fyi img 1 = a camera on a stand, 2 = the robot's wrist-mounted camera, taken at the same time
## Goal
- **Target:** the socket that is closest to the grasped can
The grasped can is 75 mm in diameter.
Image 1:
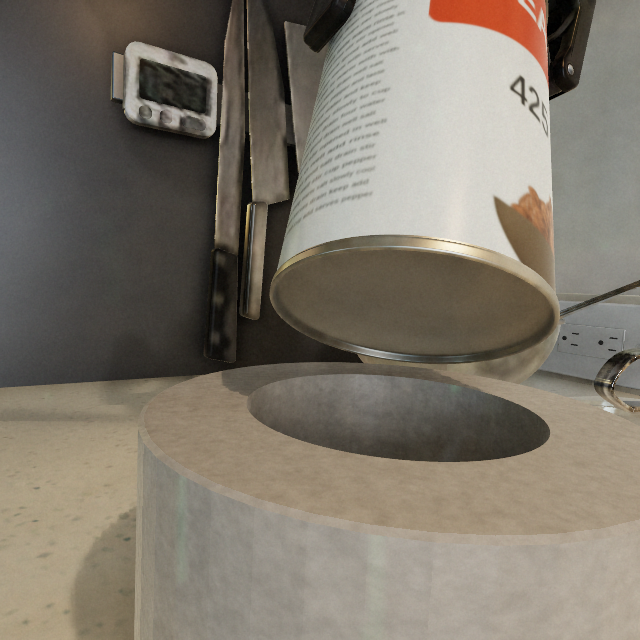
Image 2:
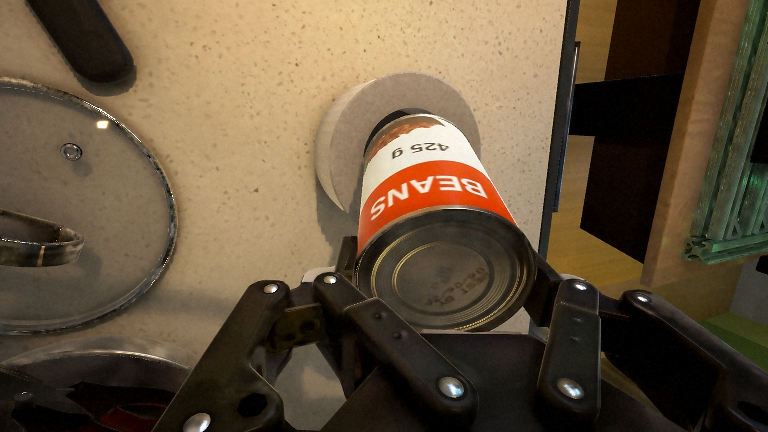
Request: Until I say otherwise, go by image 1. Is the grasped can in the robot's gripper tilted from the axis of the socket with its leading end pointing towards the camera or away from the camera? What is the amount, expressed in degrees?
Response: 27° towards
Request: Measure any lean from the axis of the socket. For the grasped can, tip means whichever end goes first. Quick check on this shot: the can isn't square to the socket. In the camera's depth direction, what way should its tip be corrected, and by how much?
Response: Away from the camera, 27°
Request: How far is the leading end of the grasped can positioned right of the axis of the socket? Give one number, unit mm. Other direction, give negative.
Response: 2.2
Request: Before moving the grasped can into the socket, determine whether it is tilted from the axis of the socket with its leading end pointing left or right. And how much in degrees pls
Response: 2° left
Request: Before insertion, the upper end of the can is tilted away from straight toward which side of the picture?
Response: Right
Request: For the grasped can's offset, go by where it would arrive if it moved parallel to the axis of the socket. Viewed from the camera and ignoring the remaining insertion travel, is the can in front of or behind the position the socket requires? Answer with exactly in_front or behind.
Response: behind
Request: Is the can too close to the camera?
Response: No.
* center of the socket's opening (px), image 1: (390, 404)
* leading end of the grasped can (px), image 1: (403, 321)
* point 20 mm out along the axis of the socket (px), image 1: (395, 329)
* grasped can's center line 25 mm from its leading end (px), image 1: (411, 243)
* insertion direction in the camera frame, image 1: [-0.05, 1.00, 0.08]
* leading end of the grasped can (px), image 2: (418, 168)
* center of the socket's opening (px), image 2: (411, 161)
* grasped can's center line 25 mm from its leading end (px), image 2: (421, 185)
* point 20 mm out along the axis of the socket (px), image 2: (423, 163)
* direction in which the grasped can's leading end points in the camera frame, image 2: [-0.01, -0.55, 0.84]
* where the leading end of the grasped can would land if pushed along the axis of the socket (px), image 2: (405, 164)
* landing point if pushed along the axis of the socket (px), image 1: (398, 399)
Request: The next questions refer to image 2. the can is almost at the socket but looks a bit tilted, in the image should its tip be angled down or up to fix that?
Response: its tip should be angled down.
